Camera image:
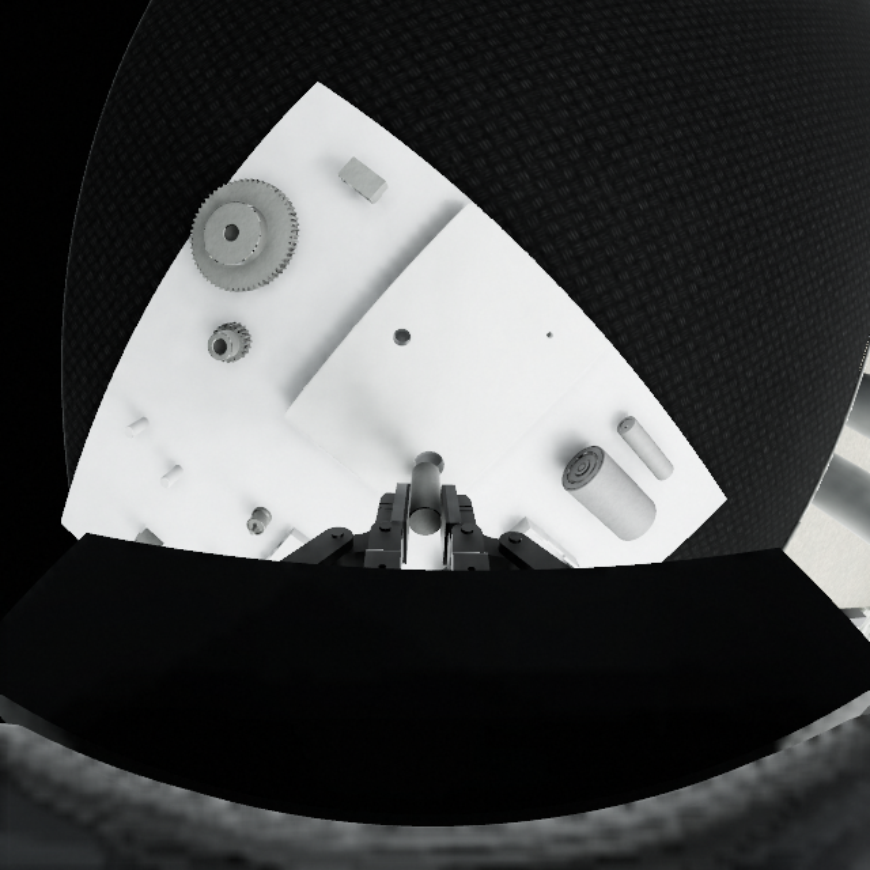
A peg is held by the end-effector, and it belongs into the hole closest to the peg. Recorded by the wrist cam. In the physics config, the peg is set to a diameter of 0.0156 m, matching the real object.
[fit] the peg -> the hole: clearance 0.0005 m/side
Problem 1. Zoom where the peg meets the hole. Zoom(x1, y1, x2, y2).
zoom(360, 410, 500, 550)
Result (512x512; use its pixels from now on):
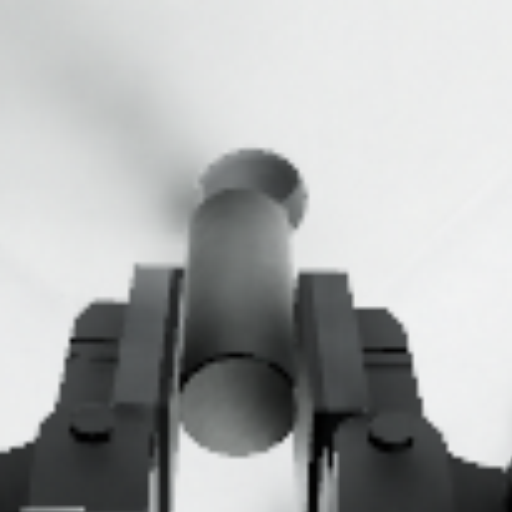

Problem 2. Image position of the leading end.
(239, 232)

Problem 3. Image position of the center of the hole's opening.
(251, 199)

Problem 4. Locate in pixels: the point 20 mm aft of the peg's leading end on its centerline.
(238, 296)

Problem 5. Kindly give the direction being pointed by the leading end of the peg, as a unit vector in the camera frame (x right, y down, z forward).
[-0.01, -0.36, 0.93]

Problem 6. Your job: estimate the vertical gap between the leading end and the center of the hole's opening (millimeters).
0.9

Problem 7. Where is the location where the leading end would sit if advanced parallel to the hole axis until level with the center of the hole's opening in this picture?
(239, 230)

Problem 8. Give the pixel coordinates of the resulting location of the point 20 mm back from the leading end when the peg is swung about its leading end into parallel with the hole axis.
(240, 294)

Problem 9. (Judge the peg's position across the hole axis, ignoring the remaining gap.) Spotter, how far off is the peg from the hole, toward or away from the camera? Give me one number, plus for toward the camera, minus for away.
-5.1 mm

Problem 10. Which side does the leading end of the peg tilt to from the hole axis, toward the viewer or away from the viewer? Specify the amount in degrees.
1° toward
